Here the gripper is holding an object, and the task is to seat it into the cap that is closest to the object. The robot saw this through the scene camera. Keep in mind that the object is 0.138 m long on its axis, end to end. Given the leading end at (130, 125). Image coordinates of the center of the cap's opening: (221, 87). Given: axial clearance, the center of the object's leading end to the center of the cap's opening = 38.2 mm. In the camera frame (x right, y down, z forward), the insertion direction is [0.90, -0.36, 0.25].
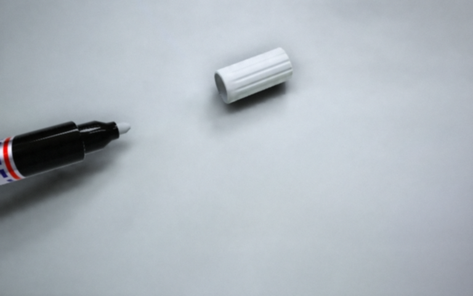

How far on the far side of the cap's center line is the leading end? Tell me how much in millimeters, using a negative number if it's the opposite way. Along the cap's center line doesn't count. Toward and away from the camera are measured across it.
-2.7

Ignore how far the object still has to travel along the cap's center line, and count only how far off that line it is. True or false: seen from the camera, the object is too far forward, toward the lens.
True

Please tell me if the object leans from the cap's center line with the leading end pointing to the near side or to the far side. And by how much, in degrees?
10.1° to the far side

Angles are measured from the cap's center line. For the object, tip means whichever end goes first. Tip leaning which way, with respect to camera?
Away from the camera.

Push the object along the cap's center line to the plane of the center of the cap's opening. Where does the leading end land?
(224, 90)

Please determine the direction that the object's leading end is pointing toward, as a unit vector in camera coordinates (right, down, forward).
[0.87, -0.27, 0.41]

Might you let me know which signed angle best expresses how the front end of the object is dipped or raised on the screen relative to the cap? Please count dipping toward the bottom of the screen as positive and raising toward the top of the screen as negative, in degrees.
+5.0°

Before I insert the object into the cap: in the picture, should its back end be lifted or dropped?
Dropped

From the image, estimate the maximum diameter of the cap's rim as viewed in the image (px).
30

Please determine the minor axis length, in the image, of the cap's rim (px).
8

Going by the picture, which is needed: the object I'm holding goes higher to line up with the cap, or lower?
higher

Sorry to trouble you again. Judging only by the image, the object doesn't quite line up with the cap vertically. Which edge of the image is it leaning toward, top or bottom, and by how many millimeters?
Bottom, 1.3 mm

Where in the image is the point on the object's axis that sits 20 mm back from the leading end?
(79, 140)

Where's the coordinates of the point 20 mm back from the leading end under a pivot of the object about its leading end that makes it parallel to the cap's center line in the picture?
(79, 145)
